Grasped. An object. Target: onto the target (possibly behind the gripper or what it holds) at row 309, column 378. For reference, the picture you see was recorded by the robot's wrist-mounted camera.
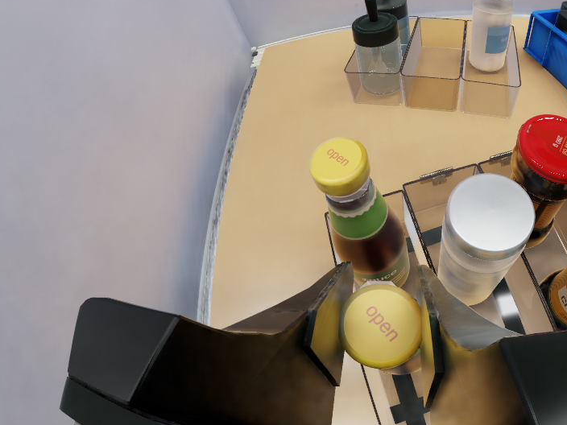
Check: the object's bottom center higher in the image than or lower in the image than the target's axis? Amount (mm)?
lower, 8.7 mm
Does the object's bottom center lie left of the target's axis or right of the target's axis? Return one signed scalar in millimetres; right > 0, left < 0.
1.9
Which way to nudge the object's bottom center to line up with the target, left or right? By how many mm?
left, 1.9 mm
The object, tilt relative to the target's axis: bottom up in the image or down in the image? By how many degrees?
down, 1°
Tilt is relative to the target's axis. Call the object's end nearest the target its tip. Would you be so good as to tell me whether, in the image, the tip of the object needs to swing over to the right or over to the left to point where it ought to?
It needs to swing 5° over to the right.
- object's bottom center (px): [381, 329]
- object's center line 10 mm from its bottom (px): [380, 325]
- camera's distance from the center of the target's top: 13.7 cm
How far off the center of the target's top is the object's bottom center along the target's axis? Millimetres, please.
Unclear from nearly end-on: probably 0 to 6 mm. A side view would help.
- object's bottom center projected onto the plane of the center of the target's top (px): [382, 329]
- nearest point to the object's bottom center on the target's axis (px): [377, 308]
